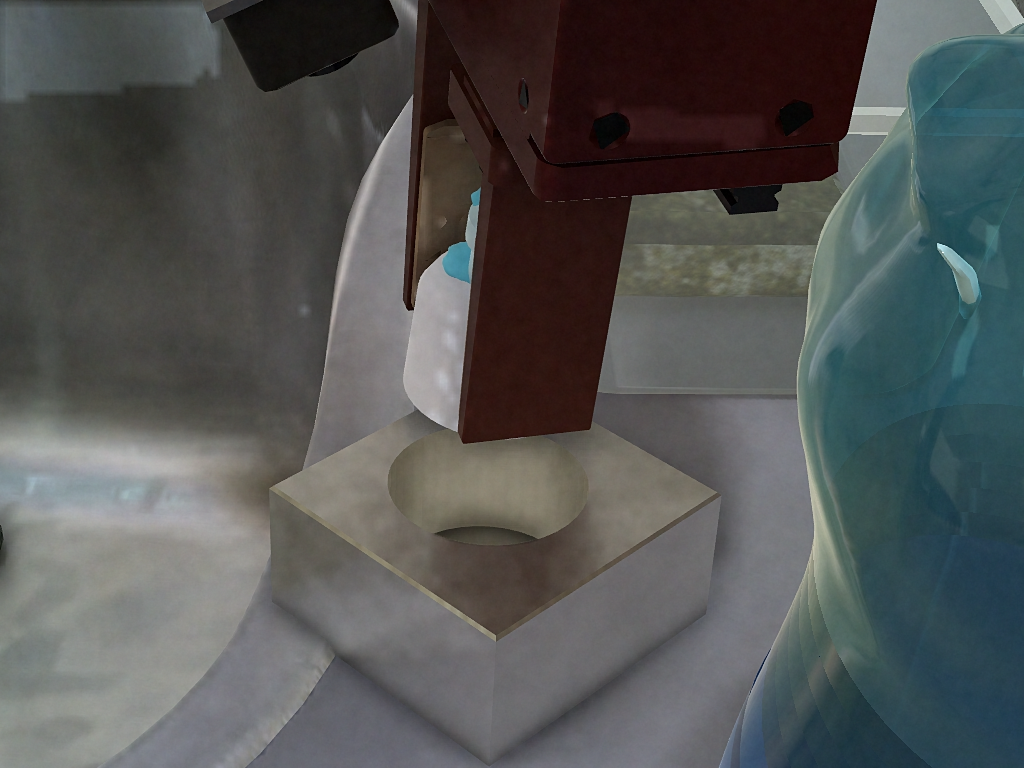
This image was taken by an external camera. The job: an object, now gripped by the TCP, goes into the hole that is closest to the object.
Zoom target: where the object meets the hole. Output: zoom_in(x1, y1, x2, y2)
zoom_in(220, 210, 670, 660)
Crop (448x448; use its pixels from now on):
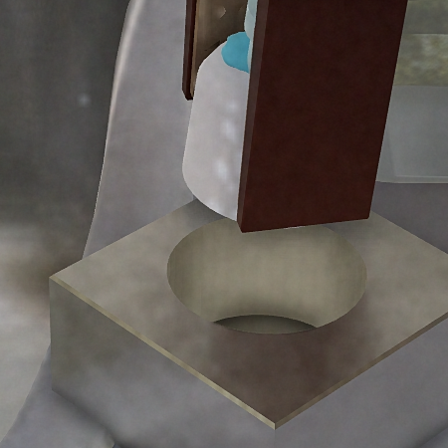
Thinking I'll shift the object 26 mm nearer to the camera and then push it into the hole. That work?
Not yet. Swing the object's tail end 6 deg to the left and 2 deg further from the camera, pivoting on its bottom. Then make that move, and push it straight in.
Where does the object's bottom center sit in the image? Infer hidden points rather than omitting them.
(265, 176)
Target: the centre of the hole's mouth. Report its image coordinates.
(267, 271)
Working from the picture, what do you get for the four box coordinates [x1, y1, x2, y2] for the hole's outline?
[167, 214, 367, 333]
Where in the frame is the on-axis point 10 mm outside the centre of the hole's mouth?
(269, 224)
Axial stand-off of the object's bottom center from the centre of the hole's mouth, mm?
3 mm
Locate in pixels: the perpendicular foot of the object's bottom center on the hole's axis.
(267, 258)
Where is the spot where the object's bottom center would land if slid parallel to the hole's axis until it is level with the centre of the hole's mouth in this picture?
(264, 189)
